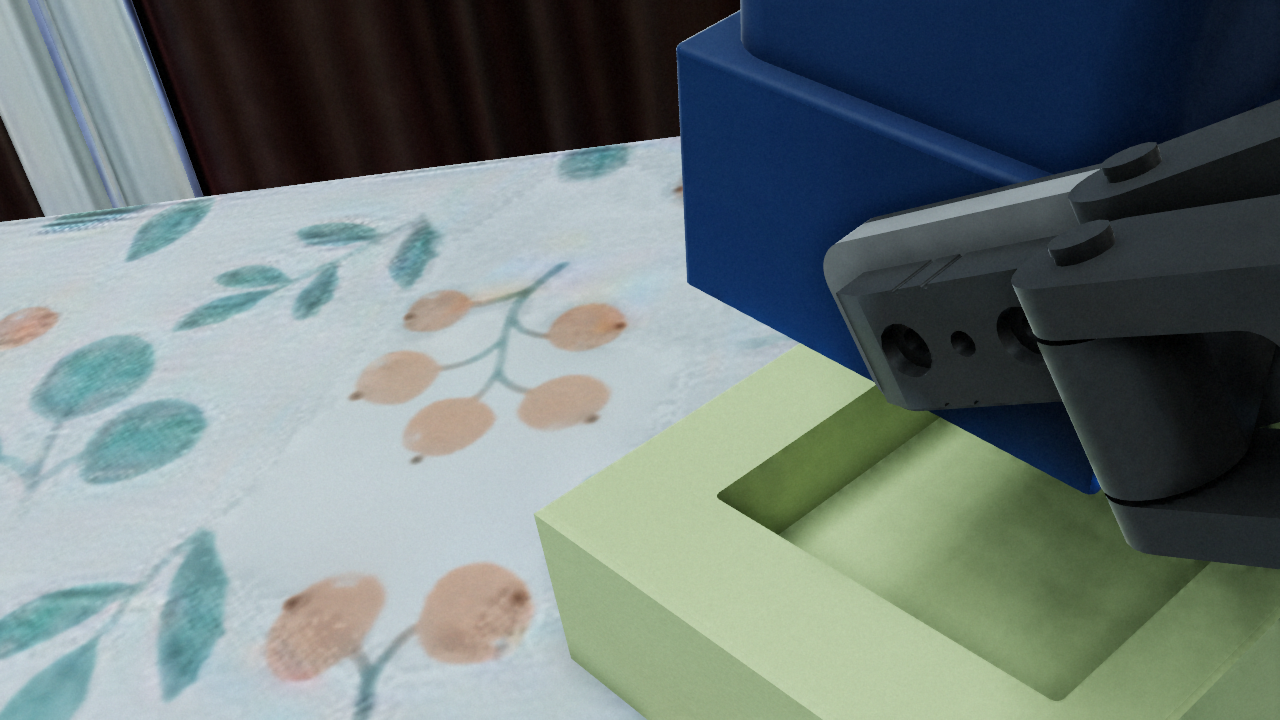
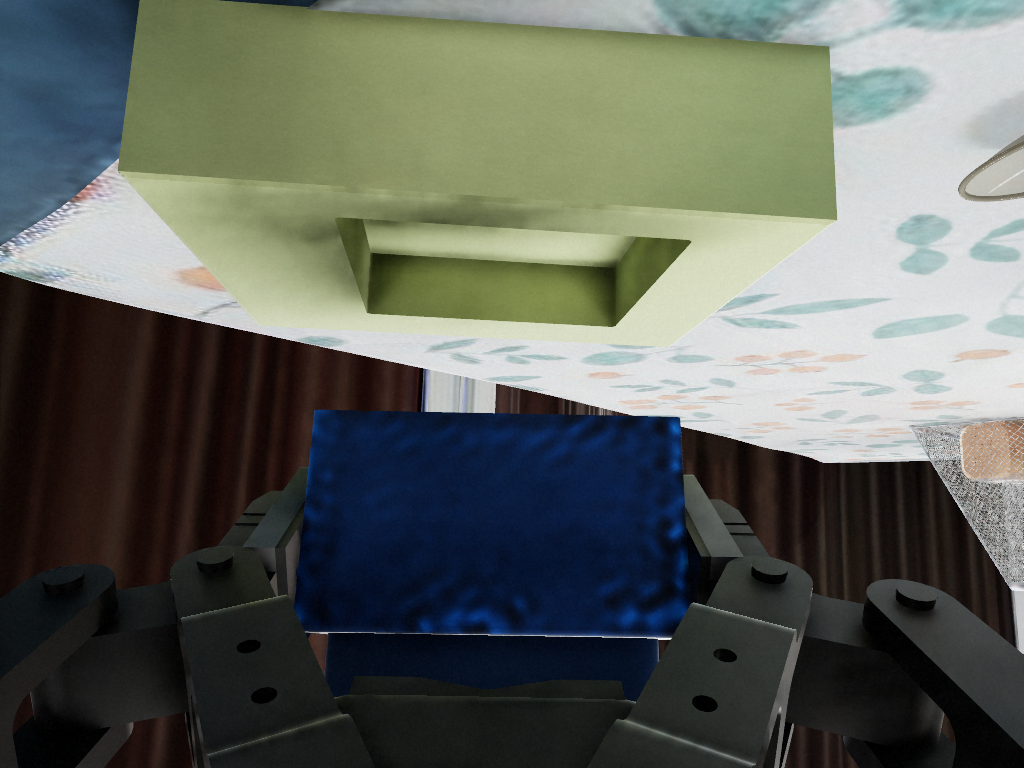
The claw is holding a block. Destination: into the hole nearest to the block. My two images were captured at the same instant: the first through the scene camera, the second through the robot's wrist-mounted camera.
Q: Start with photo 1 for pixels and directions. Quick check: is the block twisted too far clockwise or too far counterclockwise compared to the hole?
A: counterclockwise
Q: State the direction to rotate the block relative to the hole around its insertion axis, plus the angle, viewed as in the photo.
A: clockwise, 5°
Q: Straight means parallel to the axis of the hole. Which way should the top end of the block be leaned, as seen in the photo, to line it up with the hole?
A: Left
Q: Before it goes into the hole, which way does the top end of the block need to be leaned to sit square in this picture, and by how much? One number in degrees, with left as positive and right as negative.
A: 7°
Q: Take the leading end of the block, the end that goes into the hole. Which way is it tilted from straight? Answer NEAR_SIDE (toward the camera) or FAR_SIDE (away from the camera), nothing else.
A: FAR_SIDE
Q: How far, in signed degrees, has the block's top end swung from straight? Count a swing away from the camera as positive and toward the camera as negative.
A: -5°
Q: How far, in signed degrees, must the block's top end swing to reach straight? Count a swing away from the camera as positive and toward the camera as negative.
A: +5°
